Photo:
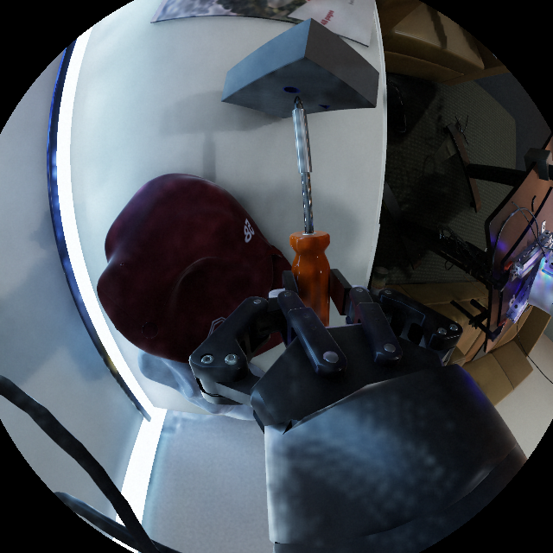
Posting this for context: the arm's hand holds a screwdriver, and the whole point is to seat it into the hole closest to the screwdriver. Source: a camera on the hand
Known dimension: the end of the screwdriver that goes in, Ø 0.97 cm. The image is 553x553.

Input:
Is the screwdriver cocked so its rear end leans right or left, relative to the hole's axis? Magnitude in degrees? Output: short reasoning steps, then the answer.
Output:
Leading end at (297, 96)
50 mm back along its center line: (304, 159)
If it were straight, that would be at (286, 158)
The difference has a component of 16.9 px right
At about 1.44 px/mm, that's 16.9 / 1.44 = 11.7 mm
Its rear end leans asin(11.7 / 50) = 14° that way, so its leading end points left
=> 14 degrees right
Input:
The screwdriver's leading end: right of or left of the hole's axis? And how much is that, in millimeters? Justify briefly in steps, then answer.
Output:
Leading end at (297, 96), hole at (291, 90)
Gap along the axis ≈ 3.8 mm
Pushed straight in, it lands at (298, 91)
Its miss has a component of 6.7 px right
Scale that way ≈ 1.42 px/mm
Offset = 6.7 / 1.42 = 4.7 mm
=> 4.7 mm right
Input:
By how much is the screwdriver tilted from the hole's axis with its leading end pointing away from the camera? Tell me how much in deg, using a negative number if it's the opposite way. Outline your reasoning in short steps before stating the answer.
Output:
If it were straight, the screwdriver would be seen about 67° from end-on
It's seen about 64° from end-on
Its rear end leans 67 - 64 = 3° towards the camera, so its leading end points away from the camera
=> +3
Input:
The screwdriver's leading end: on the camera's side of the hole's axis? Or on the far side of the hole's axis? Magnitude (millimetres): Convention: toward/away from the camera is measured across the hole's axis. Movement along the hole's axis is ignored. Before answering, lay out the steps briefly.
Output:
Leading end at (297, 96), hole at (291, 90)
Gap along the axis ≈ 3.8 mm
Pushed straight in, it lands at (298, 91)
Its miss has a component of 0.7 px away from the camera
Scale that way ≈ 0.52 px/mm
Offset = 0.7 / 0.52 = 1.3 mm
=> 1.3 mm to the far side
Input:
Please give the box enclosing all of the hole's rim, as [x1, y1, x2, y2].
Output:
[284, 87, 298, 92]
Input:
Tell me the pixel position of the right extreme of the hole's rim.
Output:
(298, 91)
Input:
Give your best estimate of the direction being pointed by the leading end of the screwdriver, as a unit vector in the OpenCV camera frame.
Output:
[-0.09, -0.92, -0.37]
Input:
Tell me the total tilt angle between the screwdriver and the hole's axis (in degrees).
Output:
14
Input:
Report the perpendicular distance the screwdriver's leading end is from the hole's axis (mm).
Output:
5.0
